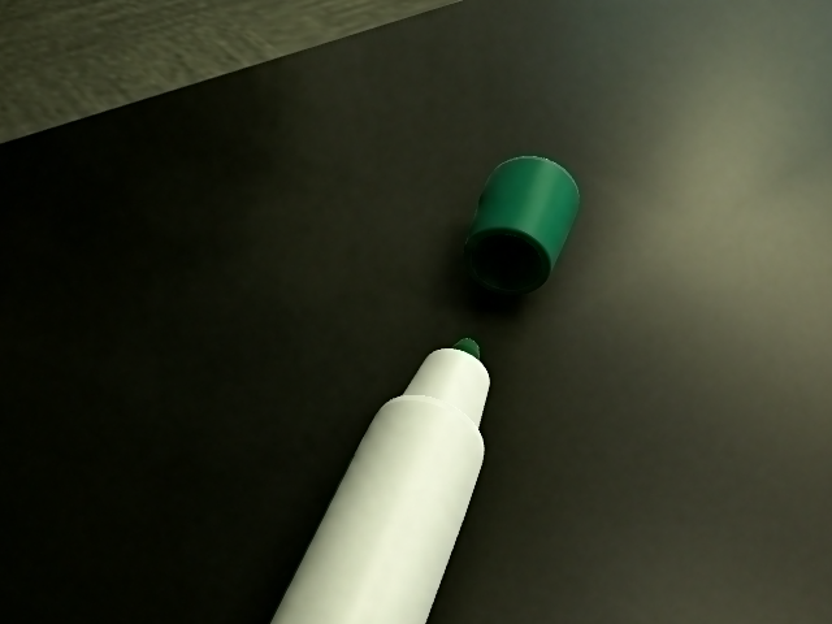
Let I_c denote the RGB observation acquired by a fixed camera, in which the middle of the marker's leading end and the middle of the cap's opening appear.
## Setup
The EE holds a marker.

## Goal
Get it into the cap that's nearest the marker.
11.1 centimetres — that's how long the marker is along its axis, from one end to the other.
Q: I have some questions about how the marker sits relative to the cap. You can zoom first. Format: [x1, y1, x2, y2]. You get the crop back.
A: [270, 180, 670, 580]
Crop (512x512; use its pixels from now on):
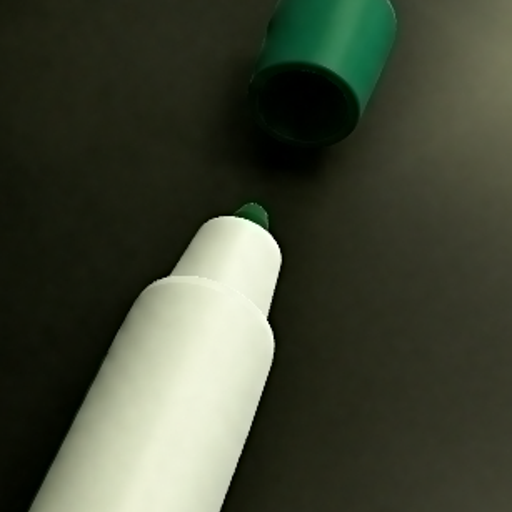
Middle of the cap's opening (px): (302, 107)
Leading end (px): (255, 211)
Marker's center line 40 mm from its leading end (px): (148, 456)
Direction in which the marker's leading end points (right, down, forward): [0.32, -0.62, 0.72]

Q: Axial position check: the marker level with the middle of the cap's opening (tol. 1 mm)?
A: No
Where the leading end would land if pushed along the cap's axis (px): (302, 99)
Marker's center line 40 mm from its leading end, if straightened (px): (148, 464)

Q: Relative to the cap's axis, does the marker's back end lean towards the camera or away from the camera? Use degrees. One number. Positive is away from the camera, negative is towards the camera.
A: -2

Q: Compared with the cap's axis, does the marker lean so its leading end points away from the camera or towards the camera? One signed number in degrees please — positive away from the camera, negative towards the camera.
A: 2

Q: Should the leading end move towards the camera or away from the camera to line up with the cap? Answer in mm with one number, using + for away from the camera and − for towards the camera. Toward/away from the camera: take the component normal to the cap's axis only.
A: 1.5

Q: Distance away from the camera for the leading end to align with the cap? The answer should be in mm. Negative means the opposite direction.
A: 1.5
